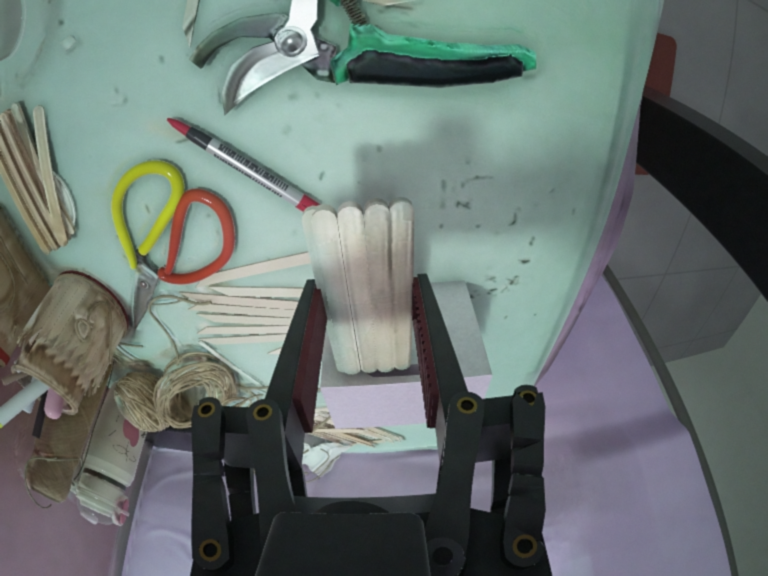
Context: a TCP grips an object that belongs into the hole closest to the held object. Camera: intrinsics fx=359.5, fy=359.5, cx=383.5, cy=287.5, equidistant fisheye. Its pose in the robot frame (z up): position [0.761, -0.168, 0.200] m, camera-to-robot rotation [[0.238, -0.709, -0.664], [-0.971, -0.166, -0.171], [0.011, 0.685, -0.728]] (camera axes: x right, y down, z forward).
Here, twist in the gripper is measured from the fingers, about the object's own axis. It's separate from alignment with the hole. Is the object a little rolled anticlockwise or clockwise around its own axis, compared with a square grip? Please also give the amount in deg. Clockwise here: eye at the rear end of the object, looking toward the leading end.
3° anticlockwise

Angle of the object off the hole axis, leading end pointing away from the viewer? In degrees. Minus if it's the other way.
1

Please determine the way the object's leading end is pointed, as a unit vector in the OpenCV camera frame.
[0.04, 0.71, 0.70]

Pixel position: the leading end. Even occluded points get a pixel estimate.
(374, 369)

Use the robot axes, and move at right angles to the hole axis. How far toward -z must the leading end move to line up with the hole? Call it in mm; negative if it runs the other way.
0

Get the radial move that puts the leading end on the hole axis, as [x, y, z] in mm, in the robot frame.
[5.4, -18.2, 0.1]

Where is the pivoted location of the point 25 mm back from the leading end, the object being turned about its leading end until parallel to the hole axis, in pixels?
(371, 344)

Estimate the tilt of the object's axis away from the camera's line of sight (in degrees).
33

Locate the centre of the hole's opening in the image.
(405, 370)

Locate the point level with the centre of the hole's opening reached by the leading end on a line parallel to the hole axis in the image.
(374, 371)

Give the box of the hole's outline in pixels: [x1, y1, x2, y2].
[367, 362, 444, 377]
